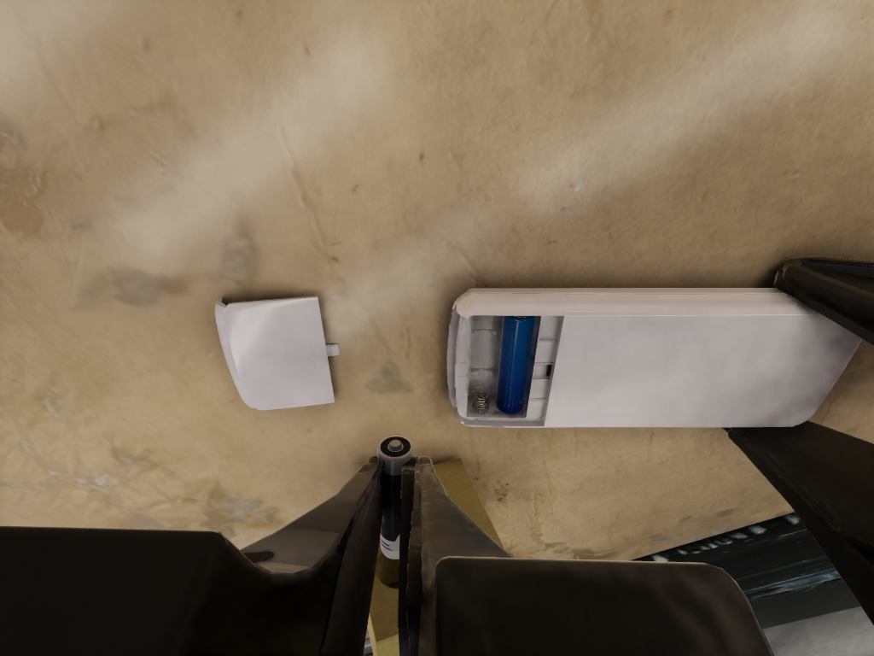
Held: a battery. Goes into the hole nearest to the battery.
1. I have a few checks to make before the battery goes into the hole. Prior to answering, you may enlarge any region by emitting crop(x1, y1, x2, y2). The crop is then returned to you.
crop(290, 410, 530, 650)
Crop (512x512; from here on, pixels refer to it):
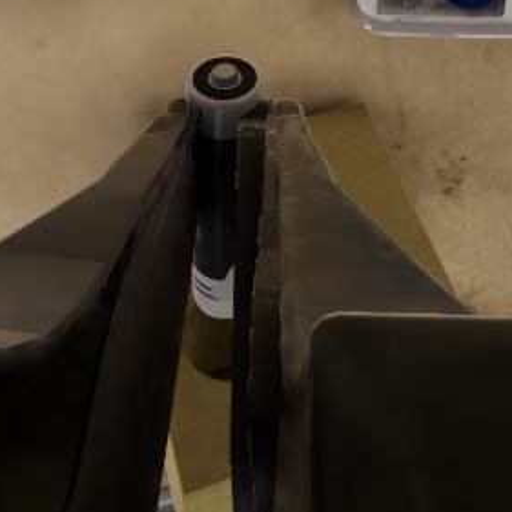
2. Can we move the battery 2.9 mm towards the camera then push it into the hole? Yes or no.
No. That move goes the wrong way. Tilt the battery's back end 8 degrees towards the camera, pivoting on its leading end. Move the battery 2.9 mm away from the camera. Then slide it straight in.
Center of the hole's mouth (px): (229, 332)
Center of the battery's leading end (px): (226, 291)
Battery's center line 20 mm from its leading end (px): (225, 197)
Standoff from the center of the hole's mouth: 17.4 mm
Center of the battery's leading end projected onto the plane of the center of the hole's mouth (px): (228, 349)
